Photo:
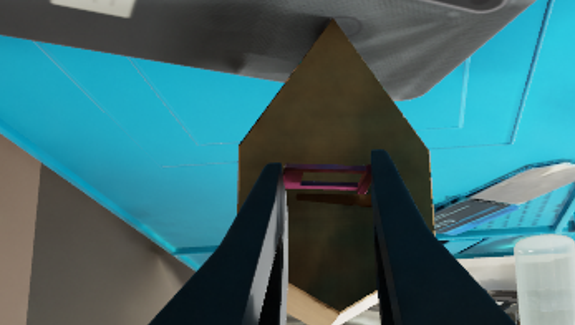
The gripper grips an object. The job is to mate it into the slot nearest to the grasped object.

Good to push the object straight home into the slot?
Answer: Not yet. Shift the object 4 mm right and 3 mm to the far side. Then slide it straight in.
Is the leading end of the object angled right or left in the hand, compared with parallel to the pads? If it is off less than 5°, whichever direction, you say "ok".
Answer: left
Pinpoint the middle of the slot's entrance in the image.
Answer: (337, 200)
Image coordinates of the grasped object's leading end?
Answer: (323, 189)
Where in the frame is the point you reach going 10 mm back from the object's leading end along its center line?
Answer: (329, 173)
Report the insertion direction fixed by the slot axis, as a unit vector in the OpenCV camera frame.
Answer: [-0.16, 0.30, 0.94]
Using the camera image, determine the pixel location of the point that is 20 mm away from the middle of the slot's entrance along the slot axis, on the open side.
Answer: (349, 171)
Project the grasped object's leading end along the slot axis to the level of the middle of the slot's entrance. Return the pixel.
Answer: (318, 204)
